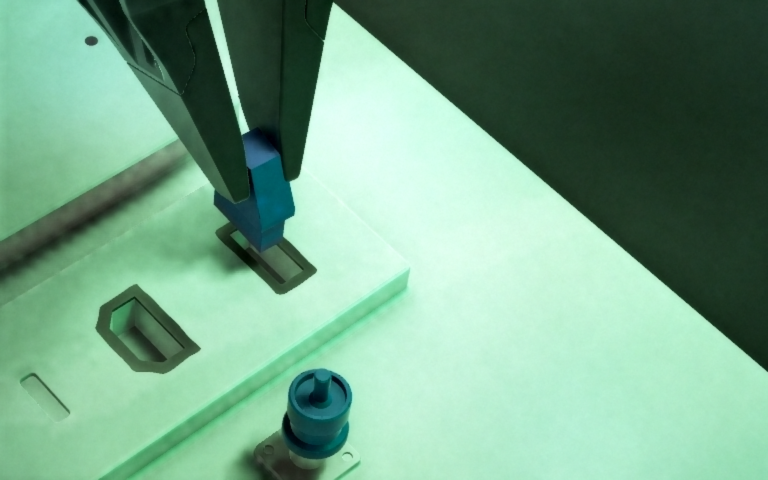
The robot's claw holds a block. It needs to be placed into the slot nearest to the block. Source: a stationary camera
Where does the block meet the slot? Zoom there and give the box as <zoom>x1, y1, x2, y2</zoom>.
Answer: <zoom>140, 80, 360, 300</zoom>
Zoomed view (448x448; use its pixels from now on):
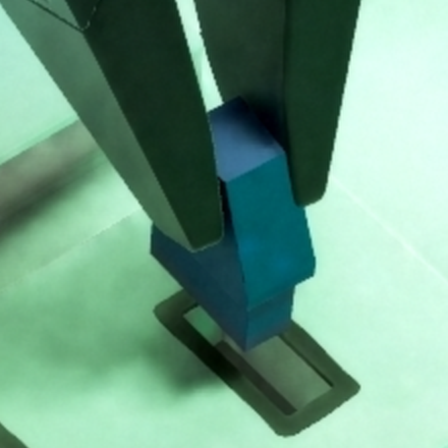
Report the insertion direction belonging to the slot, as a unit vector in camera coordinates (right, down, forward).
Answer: [-0.10, 0.62, 0.78]
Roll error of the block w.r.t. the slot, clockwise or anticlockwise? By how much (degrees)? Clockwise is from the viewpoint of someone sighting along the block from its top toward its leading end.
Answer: Clockwise, 3°
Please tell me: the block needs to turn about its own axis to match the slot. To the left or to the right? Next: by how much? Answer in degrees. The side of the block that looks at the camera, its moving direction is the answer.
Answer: Right, 3°
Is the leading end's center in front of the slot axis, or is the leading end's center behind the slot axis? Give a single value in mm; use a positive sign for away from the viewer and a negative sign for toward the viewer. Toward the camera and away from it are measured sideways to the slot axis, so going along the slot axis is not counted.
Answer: 2.6
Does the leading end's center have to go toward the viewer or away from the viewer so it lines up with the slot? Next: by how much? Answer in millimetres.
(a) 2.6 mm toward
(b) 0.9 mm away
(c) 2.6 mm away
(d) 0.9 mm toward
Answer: a
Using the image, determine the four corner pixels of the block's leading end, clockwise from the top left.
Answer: (149, 252), (195, 228), (291, 328), (244, 354)
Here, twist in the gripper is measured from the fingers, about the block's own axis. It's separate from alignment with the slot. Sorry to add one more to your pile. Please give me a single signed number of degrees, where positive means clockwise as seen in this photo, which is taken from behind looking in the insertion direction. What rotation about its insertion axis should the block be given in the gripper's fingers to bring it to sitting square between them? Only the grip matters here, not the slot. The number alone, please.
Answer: 6
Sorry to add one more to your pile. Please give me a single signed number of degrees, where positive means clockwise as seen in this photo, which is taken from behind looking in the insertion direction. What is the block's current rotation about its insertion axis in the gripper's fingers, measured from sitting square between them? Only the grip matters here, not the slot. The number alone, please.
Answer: -6
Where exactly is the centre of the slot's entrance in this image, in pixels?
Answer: (257, 349)
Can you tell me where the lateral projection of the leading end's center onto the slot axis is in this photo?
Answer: (260, 311)
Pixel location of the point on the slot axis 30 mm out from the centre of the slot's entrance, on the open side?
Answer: (271, 180)
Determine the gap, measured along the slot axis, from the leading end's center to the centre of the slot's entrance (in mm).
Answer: 7.1 mm
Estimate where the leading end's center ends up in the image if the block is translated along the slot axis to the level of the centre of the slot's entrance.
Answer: (217, 328)
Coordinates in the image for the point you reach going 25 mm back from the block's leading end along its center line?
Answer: (230, 143)
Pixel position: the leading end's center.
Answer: (219, 290)
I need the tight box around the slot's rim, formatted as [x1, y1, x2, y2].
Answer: [178, 282, 336, 418]
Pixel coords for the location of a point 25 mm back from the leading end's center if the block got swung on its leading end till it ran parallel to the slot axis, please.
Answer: (229, 146)
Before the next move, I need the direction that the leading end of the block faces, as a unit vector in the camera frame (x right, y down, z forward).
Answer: [-0.11, 0.64, 0.76]
